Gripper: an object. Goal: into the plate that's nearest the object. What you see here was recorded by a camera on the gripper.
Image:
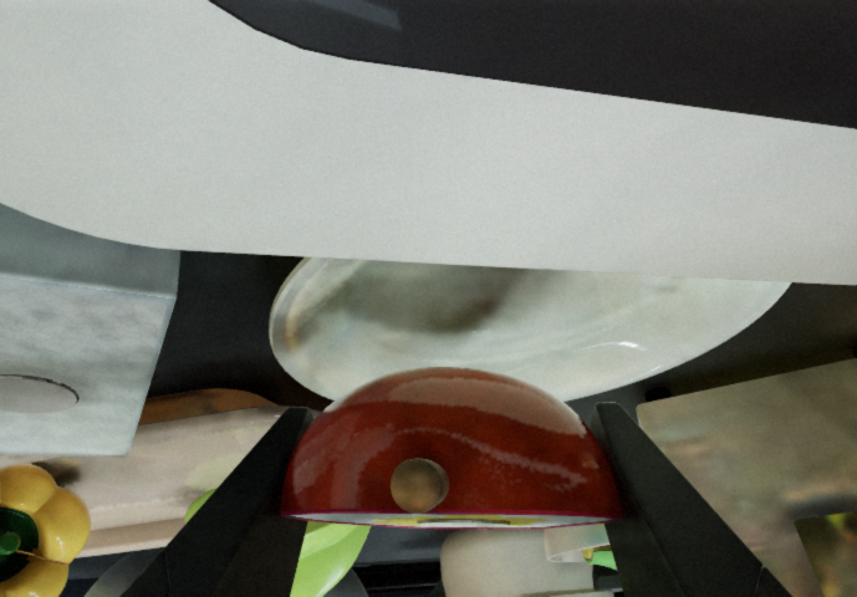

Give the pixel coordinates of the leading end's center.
(447, 374)
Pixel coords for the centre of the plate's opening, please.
(521, 332)
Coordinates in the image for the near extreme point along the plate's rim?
(512, 184)
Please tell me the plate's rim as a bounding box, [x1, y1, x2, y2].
[284, 174, 778, 411]
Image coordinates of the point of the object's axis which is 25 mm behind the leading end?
(451, 515)
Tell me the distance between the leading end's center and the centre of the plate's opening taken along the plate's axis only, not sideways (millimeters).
8.9 mm
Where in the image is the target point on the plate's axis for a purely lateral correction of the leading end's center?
(530, 373)
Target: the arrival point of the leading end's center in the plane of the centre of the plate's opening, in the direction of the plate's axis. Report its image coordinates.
(440, 332)
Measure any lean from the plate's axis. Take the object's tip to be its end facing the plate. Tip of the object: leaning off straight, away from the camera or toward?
Toward
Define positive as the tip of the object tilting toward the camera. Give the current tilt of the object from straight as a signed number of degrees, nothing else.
5
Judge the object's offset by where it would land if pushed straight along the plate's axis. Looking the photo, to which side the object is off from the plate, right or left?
Left
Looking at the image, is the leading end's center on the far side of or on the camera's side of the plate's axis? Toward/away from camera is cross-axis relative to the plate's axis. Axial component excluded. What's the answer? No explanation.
Camera's side
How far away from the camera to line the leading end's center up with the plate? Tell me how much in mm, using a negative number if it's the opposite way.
6.6
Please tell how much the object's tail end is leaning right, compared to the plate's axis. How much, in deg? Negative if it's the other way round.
-8
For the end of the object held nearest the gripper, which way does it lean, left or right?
left
